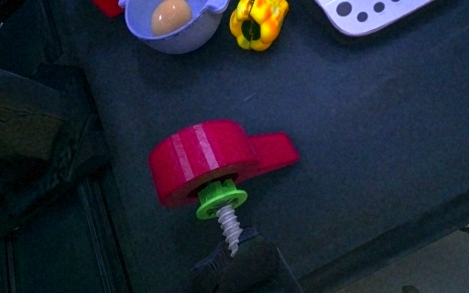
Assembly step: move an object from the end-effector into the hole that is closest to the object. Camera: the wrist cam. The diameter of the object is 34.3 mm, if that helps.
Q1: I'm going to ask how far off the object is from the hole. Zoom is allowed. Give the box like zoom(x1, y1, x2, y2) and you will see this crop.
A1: zoom(150, 130, 270, 250)
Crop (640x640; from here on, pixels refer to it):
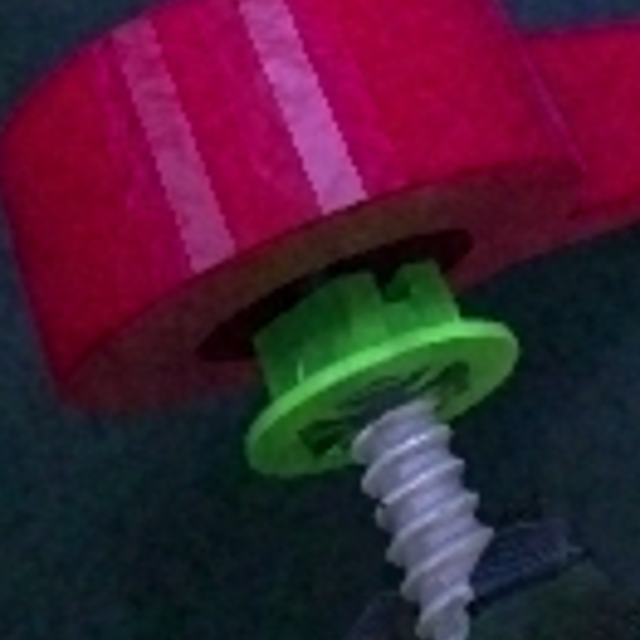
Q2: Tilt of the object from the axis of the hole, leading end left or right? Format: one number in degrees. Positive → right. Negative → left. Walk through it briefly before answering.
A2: Leading end at (352, 315)
30 mm back along its center line: (444, 552)
If it were straight, that would be at (448, 554)
The difference has a component of 3.3 px left
At about 8.97 px/mm, that's 3.3 / 8.97 = 0.4 mm
Its rear end leans asin(0.4 / 30) = 1° that way, so its leading end points right
Answer: 1
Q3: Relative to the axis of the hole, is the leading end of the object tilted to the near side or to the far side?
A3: far side
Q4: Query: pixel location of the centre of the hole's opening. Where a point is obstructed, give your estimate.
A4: (340, 298)
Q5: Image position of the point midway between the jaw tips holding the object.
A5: (479, 577)
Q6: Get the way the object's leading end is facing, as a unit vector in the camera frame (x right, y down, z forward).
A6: [-0.39, -0.77, 0.50]
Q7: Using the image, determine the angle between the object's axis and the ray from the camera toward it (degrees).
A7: 68
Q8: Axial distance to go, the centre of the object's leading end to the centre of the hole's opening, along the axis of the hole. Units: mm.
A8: 2.9 mm
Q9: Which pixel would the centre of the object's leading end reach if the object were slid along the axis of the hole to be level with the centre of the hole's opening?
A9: (343, 294)
